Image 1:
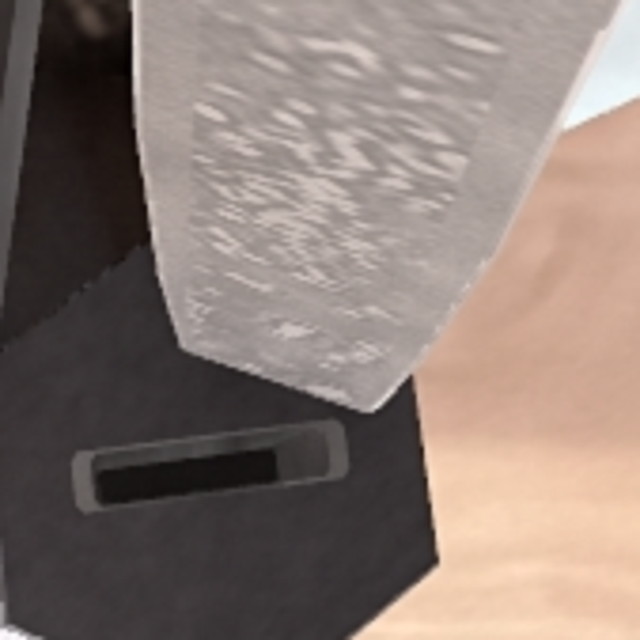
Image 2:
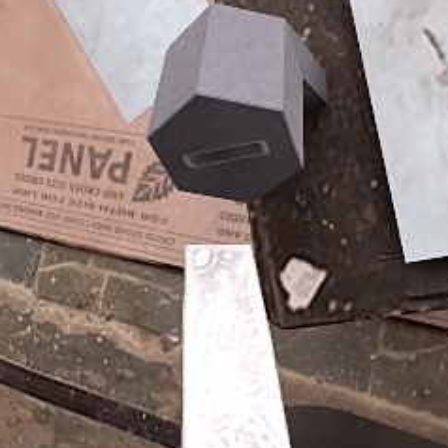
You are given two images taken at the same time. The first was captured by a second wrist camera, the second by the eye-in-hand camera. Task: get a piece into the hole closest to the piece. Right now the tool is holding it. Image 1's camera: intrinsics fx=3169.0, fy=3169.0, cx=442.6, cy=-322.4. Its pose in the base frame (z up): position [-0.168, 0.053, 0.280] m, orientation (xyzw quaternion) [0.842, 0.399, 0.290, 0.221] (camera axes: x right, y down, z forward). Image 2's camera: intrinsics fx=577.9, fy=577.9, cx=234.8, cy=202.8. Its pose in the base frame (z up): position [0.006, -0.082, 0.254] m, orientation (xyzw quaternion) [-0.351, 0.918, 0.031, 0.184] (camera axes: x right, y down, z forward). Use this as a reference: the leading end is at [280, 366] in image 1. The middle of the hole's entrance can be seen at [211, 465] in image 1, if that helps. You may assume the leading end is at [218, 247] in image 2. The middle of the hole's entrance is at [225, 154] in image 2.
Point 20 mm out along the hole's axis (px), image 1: [247, 448]
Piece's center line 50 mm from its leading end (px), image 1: [303, 251]
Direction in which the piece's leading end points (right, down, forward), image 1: [-0.08, 0.38, 0.92]
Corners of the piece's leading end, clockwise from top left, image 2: [185, 244], [252, 244], [250, 250], [184, 250]
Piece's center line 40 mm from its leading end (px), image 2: [230, 380]
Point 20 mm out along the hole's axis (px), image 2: [220, 202]
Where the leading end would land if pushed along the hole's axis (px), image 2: [226, 168]
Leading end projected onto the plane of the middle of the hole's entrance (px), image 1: [221, 400]
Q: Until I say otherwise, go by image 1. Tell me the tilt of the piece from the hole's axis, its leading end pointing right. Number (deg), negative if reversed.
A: 9
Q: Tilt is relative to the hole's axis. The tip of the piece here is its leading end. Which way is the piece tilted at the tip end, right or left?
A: Right
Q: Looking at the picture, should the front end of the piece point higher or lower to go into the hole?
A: higher
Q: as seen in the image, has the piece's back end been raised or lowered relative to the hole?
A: it's been raised.
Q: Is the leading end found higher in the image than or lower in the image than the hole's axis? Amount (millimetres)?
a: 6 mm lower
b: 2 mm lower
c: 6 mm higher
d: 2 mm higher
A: c
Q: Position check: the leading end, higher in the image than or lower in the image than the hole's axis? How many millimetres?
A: Higher, 6 mm
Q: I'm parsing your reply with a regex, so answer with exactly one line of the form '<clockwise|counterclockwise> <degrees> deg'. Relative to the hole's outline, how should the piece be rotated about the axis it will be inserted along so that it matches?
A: counterclockwise 27 deg
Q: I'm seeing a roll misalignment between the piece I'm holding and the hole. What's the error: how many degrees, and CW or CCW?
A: 27° CW
